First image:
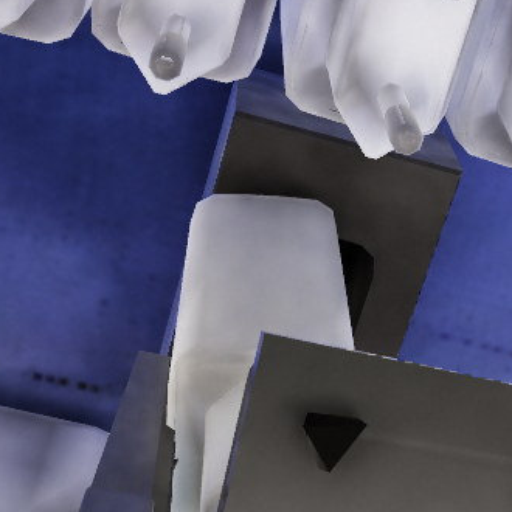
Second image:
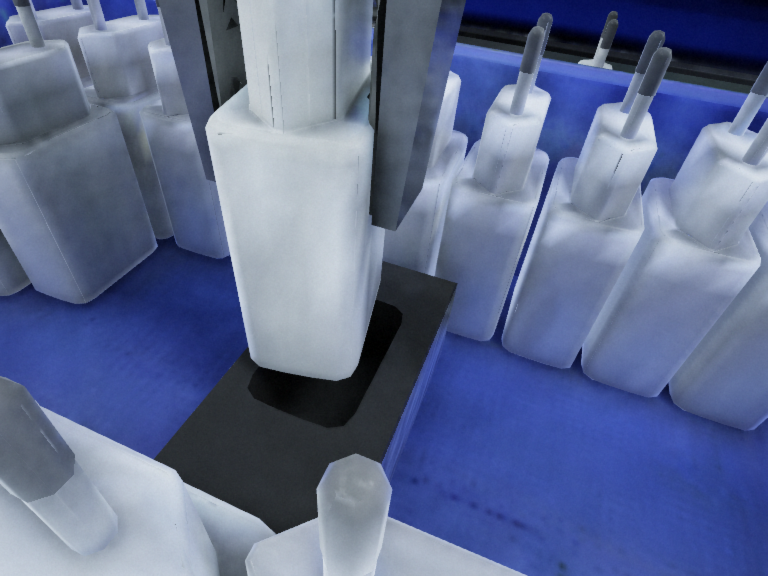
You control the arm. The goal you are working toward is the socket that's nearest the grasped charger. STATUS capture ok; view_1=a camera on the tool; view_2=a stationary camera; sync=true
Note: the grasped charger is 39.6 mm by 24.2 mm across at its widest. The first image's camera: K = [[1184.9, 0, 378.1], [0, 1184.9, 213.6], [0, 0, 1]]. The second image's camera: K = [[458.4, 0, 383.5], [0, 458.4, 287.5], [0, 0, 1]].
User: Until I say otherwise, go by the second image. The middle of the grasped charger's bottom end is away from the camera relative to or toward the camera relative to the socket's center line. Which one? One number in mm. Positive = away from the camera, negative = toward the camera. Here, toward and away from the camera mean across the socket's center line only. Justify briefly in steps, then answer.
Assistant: The second image: leading end at (322, 313), socket at (332, 347)
The first image: leading end at (258, 300), socket at (282, 333)
Let g be the gap along the axis, d the offset away from the second image's camera, and s the offset to the right in the second image
s ≈ -2.3 mm
In the second image it looks 8.2 mm out along the axis: 0.66 g + 0.75 d + 0.01 s = 8.2
In the first image it looks -5.9 mm out along the axis: 0.46 g - 0.88 d - 0.15 s = -5.9
Solving: g = 2.8 mm, d = 8.5 mm
Answer: 8.5

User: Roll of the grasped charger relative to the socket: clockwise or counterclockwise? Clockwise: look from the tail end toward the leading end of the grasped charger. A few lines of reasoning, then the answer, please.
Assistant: Across its leading end, its midline runs from (275, 305) to (370, 322)
Matched to the socket, that would run from (279, 299) to (367, 329)
So it's rolled about 12° counterclockwise
Answer: counterclockwise

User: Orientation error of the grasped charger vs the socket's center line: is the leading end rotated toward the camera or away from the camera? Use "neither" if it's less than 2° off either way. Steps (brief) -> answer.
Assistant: If it were straight, the grasped charger would be seen about 45° from end-on
It's seen about 44° from end-on
Its tail end leans 45 - 44 = 1° toward the camera, so its leading end points away from the camera
Answer: neither
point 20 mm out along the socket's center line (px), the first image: (284, 390)
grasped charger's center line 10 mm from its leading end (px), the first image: (258, 327)
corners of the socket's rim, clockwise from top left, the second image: (324, 282), (408, 309), (343, 435), (238, 393)
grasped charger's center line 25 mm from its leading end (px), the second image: (319, 231)
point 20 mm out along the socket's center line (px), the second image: (332, 284)
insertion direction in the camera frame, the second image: [-0.07, 0.75, 0.66]
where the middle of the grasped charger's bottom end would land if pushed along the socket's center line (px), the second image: (322, 321)
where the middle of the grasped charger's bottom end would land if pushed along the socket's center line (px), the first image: (259, 293)

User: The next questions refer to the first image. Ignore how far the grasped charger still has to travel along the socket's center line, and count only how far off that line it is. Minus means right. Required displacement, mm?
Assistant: -3.9 mm

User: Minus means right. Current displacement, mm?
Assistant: 3.9 mm

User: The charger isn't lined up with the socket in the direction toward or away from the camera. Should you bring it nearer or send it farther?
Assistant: Farther
